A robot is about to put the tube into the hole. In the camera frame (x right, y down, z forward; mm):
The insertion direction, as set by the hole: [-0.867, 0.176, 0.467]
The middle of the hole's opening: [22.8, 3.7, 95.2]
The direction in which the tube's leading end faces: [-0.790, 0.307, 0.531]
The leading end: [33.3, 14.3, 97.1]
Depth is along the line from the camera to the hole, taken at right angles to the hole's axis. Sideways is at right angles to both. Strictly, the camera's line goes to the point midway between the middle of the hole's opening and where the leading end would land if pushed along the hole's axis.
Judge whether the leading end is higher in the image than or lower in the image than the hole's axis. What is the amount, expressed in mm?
Lower, 11.5 mm
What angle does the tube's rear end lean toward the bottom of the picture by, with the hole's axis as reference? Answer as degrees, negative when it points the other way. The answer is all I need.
-7
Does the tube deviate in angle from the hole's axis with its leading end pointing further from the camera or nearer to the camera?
Further
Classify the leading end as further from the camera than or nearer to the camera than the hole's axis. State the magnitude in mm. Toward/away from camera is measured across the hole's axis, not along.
Further, 7.3 mm
